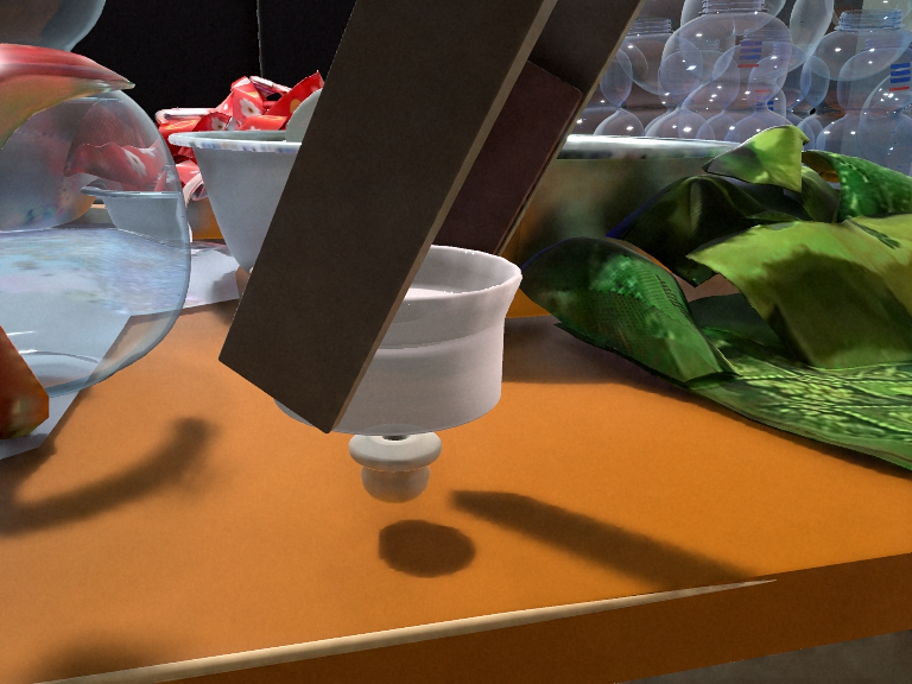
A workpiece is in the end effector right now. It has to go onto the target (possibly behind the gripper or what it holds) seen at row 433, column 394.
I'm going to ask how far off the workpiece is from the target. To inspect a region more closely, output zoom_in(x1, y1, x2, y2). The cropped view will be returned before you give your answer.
zoom_in(230, 230, 550, 550)
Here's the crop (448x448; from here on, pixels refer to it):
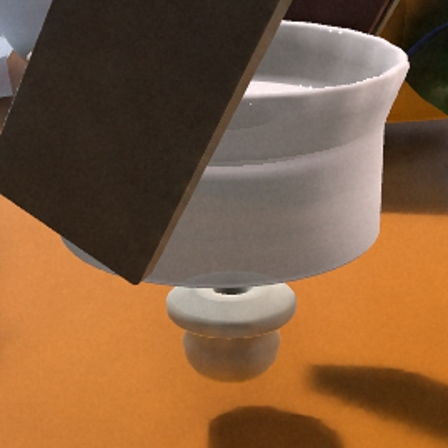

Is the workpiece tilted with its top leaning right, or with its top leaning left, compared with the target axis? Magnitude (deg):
0°

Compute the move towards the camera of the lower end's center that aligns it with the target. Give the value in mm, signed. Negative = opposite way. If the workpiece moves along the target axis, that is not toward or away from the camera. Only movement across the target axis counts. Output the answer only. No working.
+2.3

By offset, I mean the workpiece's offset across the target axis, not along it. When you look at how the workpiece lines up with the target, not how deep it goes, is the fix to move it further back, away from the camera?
No

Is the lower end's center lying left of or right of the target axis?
left

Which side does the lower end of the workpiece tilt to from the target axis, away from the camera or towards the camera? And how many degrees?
away, 1°

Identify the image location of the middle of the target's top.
(230, 285)

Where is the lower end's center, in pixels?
(221, 223)

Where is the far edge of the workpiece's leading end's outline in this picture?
(221, 174)

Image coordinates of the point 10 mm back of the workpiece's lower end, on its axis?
(221, 151)

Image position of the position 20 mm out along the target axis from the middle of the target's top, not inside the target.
(229, 139)

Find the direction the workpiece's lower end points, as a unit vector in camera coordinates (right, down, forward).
[-0.02, 0.95, 0.30]

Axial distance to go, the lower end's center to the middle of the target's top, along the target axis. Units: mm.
7.8 mm

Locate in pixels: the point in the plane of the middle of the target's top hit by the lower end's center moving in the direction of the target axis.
(222, 278)

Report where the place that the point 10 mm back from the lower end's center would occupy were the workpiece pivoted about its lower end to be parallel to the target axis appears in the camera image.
(221, 150)

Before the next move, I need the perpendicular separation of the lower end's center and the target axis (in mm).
2.5 mm
